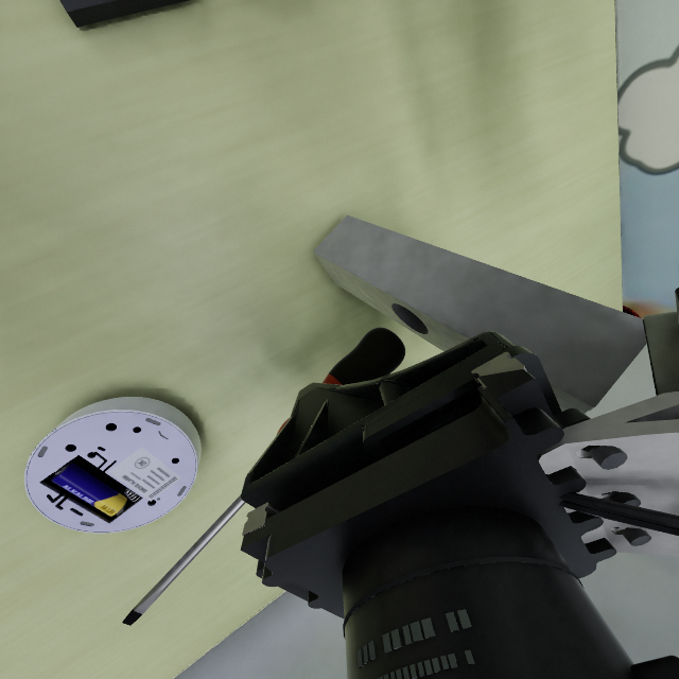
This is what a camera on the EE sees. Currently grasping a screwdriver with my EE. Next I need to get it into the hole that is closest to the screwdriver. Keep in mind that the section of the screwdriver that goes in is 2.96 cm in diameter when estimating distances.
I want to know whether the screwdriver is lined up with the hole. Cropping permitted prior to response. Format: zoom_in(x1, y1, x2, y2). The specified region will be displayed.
zoom_in(320, 270, 430, 380)
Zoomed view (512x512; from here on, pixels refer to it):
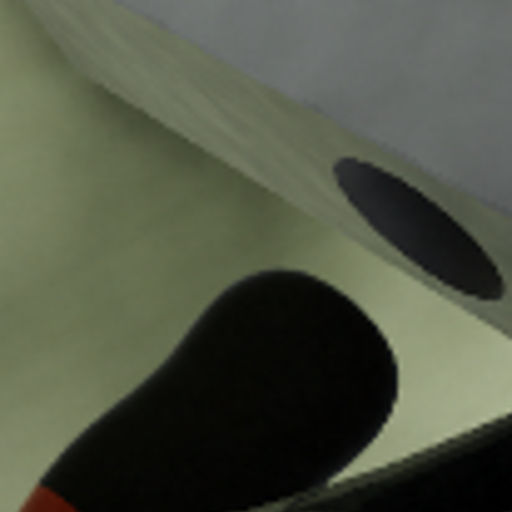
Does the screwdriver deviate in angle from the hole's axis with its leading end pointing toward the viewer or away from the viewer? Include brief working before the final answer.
If it were straight, the screwdriver would be seen about 79° from end-on
It's seen about 69° from end-on
Its rear end leans 79 - 69 = 10° toward the viewer, so its leading end points away from the viewer
Answer: away
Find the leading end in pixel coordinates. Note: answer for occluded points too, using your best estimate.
(343, 315)
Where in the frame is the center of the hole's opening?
(416, 230)
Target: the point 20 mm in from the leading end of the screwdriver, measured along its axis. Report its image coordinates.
(250, 414)
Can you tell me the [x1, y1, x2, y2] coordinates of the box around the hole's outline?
[333, 157, 504, 300]
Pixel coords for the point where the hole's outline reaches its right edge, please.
(500, 299)
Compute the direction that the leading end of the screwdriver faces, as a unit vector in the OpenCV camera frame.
[0.69, -0.69, 0.23]
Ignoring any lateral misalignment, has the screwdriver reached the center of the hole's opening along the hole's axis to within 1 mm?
no
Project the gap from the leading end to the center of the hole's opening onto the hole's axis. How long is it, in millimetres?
16.3 mm
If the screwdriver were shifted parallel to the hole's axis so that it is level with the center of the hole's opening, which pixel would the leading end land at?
(417, 231)
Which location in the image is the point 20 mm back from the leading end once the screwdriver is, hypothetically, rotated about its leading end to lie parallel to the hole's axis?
(250, 419)
